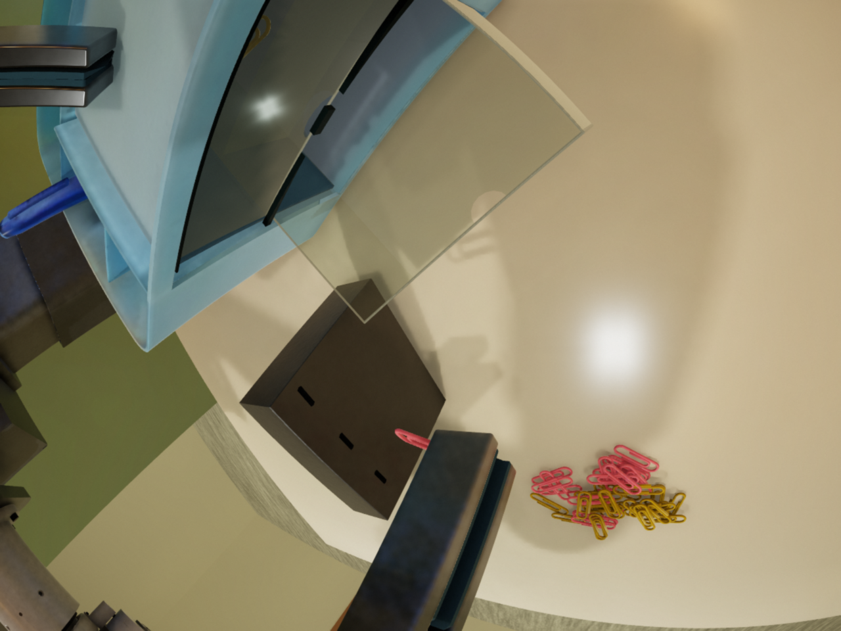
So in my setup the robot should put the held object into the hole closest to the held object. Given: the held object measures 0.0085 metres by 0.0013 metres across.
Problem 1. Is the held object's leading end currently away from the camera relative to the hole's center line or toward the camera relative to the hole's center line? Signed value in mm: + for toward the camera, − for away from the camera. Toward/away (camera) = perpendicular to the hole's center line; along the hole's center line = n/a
-1
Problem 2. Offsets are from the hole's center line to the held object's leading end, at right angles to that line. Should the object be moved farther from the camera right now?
No
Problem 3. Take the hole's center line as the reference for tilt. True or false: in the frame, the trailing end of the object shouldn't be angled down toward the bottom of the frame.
True
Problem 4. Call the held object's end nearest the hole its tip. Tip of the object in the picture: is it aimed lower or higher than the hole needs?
higher
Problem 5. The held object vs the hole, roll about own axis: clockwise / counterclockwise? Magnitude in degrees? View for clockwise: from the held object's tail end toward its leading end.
counterclockwise, 4°
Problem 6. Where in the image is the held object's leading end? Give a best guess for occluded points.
(396, 433)
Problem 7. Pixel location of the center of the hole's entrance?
(346, 441)
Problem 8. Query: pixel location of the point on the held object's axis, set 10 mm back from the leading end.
(416, 440)
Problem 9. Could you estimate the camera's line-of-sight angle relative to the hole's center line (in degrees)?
44°
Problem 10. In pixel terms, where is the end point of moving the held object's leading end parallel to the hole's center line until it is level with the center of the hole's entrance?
(350, 427)
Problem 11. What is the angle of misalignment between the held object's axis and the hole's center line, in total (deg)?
13°
